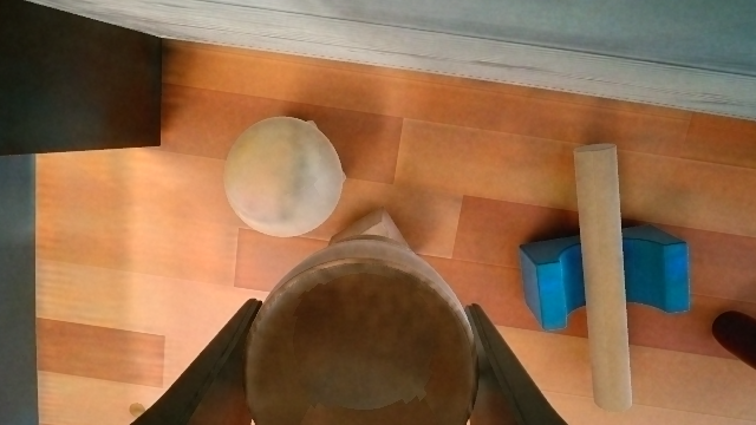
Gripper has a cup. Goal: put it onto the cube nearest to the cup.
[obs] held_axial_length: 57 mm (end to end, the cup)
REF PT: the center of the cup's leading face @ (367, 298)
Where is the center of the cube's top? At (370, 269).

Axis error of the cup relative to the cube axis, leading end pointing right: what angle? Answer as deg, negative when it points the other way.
0
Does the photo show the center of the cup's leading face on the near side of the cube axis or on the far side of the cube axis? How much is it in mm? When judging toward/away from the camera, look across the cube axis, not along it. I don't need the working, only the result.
Near side, 5 mm
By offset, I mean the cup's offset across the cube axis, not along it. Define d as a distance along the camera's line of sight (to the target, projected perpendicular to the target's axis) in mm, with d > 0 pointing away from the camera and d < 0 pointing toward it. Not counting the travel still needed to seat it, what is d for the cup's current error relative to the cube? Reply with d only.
-5
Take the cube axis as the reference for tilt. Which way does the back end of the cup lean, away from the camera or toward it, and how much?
Toward the camera, 8 degrees.
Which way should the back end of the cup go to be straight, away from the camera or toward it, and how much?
Away from the camera, 8 degrees.
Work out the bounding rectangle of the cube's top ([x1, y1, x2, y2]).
[321, 221, 419, 315]
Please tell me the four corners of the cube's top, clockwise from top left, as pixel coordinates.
(321, 256), (382, 221), (419, 282), (359, 315)
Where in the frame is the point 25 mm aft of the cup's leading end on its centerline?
(365, 323)
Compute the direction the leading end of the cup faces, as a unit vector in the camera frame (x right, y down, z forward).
[0.00, -0.09, 1.00]
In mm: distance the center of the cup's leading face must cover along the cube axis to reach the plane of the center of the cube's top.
42 mm
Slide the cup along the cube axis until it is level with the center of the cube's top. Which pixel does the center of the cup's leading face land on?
(373, 256)
